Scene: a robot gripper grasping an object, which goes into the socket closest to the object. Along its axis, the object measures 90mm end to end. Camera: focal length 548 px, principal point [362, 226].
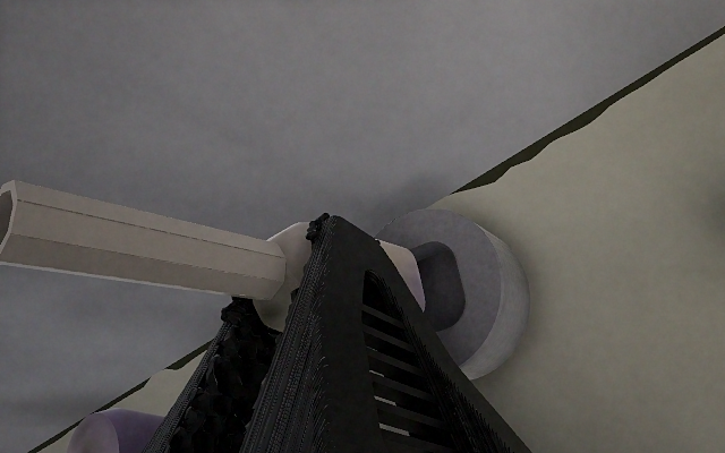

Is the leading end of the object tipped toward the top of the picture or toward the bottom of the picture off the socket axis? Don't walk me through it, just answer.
Up
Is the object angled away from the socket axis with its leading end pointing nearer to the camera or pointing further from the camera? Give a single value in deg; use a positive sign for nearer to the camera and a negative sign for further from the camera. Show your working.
Leading end at [392, 294]
50 mm back along its center line: [235, 265]
If it were straight, that would be at [256, 254]
The difference has a component of 16.8 px further from the camera
At about 3.56 px/mm, that's 16.8 / 3.56 = 4.7 mm
Its rear end leans asin(4.7 / 50) = 5° that way, so its leading end points nearer to the camera
So: 5
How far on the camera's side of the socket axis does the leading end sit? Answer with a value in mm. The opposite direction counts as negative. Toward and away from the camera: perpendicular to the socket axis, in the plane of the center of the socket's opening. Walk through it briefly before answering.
Leading end at [392, 294], socket at [419, 290]
Gap along the axis ≈ 2.5 mm
Pushed straight in, it lands at [397, 296]
Its miss has a component of 19.4 px further from the camera
Scale that way ≈ 3.3 px/mm
Offset = 19.4 / 3.3 = 5.9 mm
So: -5.9
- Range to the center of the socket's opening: 14.3 cm
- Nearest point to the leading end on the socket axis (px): [415, 288]
